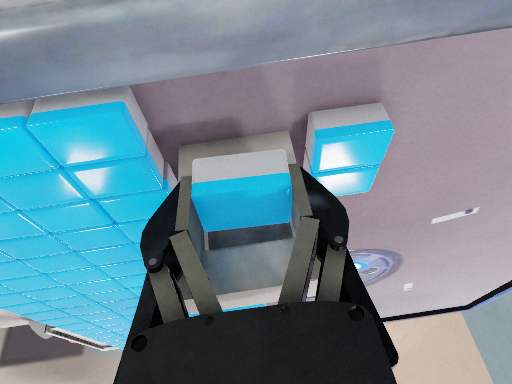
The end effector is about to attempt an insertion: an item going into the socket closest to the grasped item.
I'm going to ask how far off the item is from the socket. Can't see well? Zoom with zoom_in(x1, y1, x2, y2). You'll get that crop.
zoom_in(130, 120, 320, 310)
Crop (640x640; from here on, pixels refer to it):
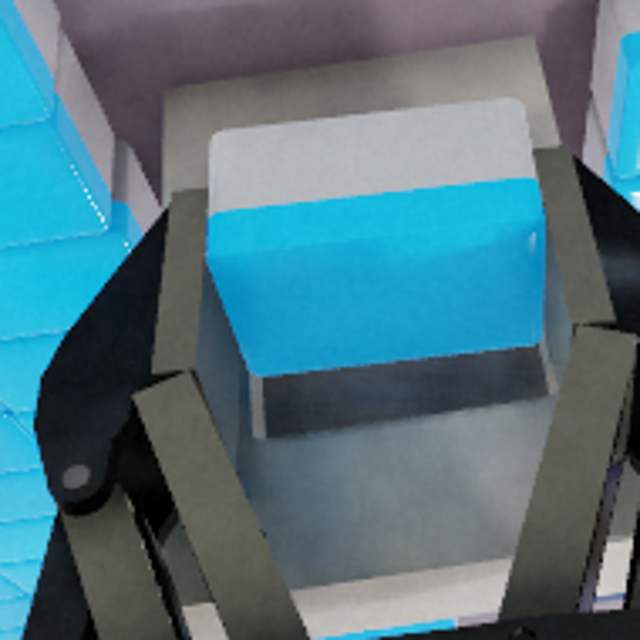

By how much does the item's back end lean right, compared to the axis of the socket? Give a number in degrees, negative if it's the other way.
+1

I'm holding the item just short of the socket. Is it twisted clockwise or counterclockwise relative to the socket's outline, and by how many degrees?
Clockwise, 2 degrees.

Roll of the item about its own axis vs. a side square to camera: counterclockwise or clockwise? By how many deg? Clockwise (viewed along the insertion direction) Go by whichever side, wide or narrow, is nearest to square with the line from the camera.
Clockwise, 4°

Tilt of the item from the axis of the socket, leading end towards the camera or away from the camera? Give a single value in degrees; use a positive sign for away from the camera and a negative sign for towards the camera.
-3

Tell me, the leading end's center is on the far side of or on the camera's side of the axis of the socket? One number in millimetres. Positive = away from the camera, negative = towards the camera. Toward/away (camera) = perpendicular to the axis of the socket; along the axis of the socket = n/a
+7.9

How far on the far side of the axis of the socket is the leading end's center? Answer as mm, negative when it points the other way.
+7.9

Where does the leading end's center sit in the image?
(391, 301)

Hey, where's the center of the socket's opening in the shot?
(396, 345)

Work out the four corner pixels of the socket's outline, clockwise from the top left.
(246, 298), (528, 257), (558, 396), (252, 441)

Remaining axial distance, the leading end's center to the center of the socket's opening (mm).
2.3 mm

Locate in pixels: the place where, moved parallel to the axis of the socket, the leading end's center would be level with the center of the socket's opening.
(392, 307)

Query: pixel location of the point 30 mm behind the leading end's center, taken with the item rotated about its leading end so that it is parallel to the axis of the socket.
(373, 206)

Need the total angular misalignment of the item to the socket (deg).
4°
